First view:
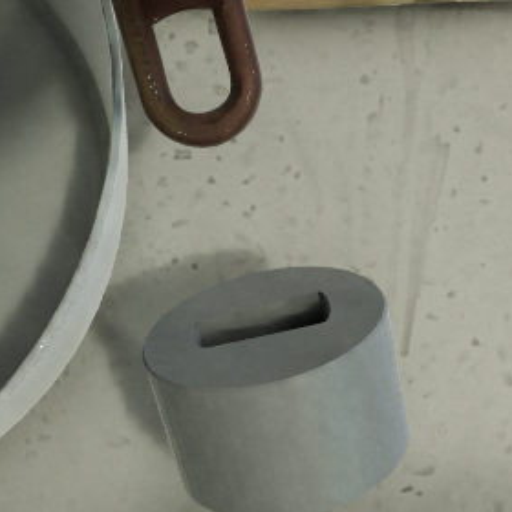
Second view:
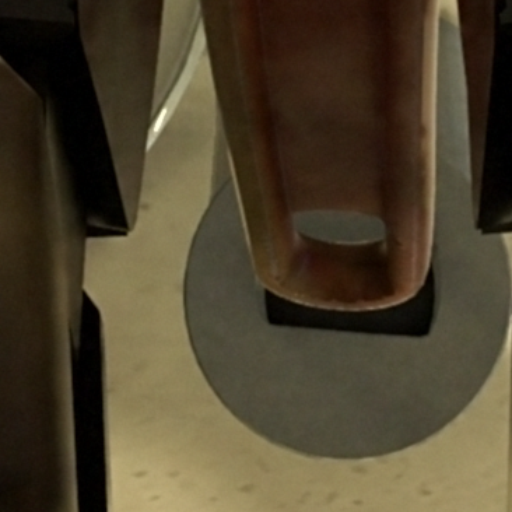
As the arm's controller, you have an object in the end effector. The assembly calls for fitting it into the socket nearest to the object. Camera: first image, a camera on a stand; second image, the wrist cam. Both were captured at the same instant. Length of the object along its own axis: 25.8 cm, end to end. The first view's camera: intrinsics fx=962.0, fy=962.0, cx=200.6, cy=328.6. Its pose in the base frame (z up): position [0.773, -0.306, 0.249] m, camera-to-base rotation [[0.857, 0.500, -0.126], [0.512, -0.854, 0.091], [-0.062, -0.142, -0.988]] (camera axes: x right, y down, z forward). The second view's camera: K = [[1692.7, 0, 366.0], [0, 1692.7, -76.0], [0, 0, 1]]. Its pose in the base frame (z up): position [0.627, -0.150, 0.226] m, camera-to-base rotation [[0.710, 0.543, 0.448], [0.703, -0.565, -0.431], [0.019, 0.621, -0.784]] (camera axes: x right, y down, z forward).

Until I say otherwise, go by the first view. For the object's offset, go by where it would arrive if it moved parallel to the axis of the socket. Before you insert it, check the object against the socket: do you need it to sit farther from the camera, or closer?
Farther
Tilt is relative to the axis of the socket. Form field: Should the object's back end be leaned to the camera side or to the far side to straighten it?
The back end should be leaned 17° to the camera side.
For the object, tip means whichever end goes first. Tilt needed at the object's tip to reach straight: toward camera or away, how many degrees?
Away, 17°
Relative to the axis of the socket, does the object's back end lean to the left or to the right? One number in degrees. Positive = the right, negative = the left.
-1
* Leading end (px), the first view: (217, 145)
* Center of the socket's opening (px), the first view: (261, 321)
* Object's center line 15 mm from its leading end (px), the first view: (193, 56)
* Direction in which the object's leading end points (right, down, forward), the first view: [0.26, 0.95, 0.16]
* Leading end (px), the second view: (343, 285)
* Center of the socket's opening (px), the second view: (348, 289)
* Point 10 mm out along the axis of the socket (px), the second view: (347, 283)
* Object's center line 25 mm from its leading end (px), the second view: (338, 198)
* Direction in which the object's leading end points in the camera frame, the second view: [0.01, 0.55, 0.84]
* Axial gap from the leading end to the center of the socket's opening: 35.0 mm
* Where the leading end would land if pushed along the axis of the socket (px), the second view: (346, 306)
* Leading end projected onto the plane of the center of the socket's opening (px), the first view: (262, 327)
